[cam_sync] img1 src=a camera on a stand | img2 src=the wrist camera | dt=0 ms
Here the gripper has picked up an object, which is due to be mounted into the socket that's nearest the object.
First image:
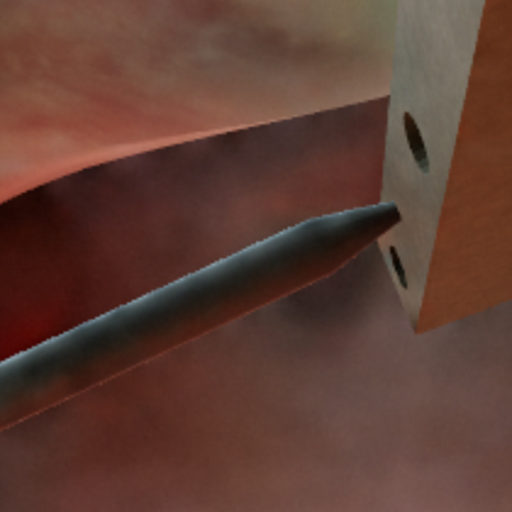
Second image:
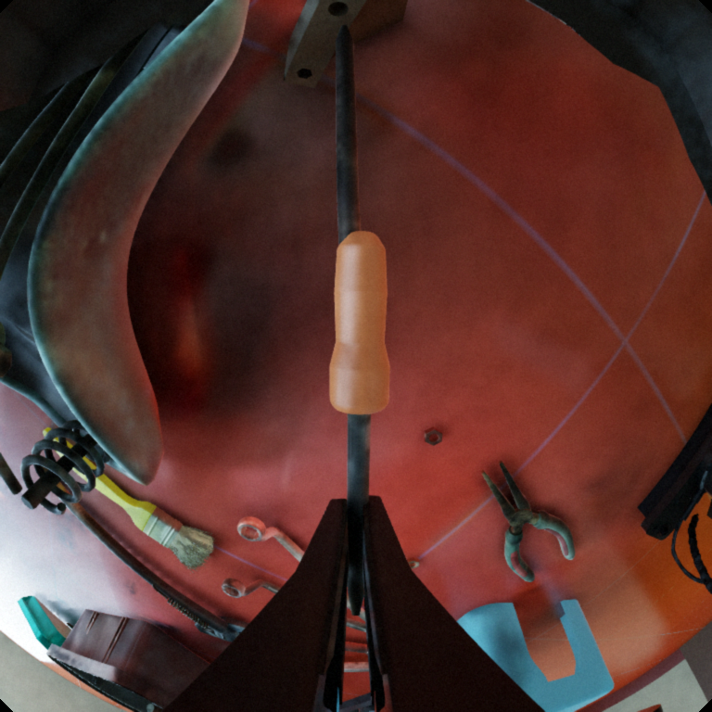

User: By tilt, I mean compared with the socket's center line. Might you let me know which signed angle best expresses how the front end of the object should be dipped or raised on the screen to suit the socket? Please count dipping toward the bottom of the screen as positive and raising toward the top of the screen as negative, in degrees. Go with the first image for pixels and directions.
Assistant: +5°
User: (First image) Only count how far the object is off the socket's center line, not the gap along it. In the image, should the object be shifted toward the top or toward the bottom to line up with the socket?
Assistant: Toward the top
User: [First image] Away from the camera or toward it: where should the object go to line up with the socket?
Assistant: Toward it
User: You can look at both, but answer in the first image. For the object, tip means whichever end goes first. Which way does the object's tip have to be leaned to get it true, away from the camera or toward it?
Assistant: Away
